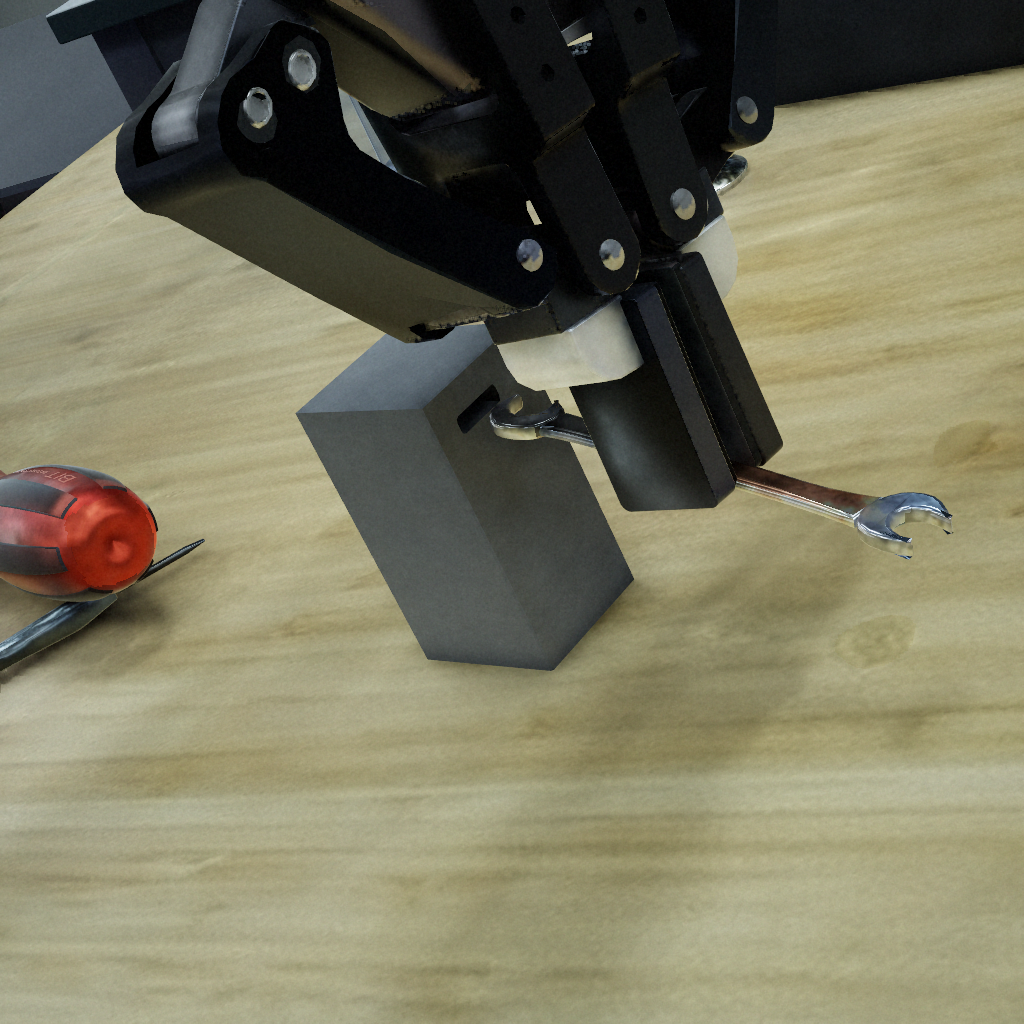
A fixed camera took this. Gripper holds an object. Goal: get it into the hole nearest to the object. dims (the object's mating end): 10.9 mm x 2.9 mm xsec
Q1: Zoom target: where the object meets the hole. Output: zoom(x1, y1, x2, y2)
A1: zoom(420, 310, 630, 520)
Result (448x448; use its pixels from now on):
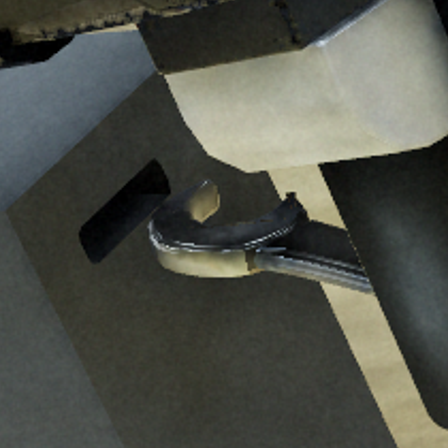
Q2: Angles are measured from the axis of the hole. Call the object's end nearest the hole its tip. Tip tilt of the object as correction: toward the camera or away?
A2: As correction, the tip should be tilted 4° away from the camera.
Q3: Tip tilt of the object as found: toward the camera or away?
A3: As found, the tip is tilted 4° toward the camera.
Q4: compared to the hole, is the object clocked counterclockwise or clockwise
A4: clockwise
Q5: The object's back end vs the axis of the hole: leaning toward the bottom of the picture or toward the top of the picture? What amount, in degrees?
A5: 13 deg down
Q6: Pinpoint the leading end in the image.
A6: [167, 211]
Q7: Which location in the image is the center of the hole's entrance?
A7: [125, 211]
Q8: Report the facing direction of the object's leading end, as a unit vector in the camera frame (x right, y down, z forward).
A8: [-0.75, -0.24, 0.62]
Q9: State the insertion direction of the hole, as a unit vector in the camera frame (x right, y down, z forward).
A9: [-0.72, -0.01, 0.70]
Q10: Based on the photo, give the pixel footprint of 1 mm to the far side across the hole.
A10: 8.5
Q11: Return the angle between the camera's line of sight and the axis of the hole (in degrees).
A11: 45
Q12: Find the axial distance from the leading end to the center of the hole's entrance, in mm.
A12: 5.0
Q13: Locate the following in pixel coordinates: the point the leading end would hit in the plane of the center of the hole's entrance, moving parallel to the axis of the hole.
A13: [124, 213]
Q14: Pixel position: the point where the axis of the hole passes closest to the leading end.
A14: [168, 210]
